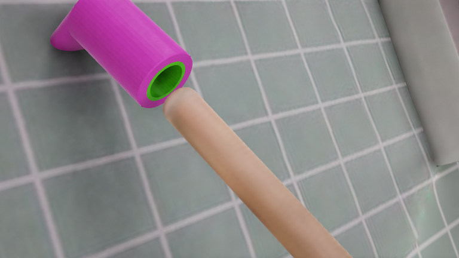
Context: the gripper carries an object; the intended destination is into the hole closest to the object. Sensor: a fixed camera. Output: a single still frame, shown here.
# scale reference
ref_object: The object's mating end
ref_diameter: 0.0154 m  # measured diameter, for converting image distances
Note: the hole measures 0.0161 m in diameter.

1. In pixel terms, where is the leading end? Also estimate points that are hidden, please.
(173, 97)

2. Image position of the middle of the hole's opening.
(166, 81)

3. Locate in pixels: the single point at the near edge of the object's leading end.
(169, 92)

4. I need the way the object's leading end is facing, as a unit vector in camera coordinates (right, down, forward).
[-0.67, -0.71, 0.23]

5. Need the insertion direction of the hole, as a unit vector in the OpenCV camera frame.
[-0.69, -0.65, 0.32]

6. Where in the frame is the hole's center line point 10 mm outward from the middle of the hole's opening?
(183, 97)

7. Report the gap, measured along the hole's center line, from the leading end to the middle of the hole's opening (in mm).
7.1

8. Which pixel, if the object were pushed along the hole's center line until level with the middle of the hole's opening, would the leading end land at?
(161, 85)

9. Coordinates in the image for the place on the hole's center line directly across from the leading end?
(178, 93)

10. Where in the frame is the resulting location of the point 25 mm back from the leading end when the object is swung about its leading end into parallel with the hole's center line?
(217, 139)

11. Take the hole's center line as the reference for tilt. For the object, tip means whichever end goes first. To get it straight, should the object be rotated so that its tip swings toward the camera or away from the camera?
Away from the camera

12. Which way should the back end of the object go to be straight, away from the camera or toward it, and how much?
Toward the camera, 6 degrees.

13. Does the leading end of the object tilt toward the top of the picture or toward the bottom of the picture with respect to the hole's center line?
Up

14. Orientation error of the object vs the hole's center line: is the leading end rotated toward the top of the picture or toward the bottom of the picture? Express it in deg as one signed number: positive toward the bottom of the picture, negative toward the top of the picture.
-3

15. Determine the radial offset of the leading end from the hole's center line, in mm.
2.4
